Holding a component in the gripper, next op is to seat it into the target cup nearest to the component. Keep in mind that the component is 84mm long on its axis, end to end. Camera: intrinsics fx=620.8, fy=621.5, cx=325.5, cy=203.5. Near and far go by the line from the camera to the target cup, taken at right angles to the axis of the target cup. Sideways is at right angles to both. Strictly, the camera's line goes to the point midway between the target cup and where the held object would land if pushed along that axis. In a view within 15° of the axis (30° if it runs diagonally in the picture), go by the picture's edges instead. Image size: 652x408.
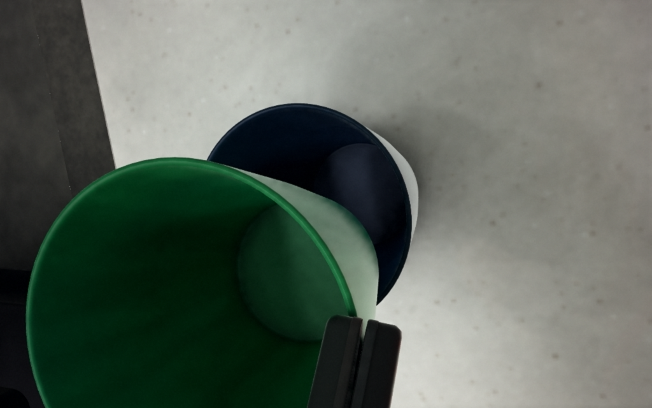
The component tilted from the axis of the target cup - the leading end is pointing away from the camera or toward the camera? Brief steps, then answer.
If it were straight, the component would be seen about 25° from end-on
It's seen about 22° from end-on
Its rear end leans 25 - 22 = 3° toward the camera, so its leading end points away from the camera
Answer: Away
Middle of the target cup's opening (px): x=295, y=220
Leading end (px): x=304, y=269
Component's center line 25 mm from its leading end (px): x=278, y=286
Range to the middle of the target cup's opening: 21.3 cm
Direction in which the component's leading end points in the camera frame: [0.28, -0.10, 0.95]
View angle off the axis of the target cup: 24 degrees
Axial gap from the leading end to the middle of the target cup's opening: 3.1 mm
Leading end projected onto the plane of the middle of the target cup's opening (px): x=308, y=267
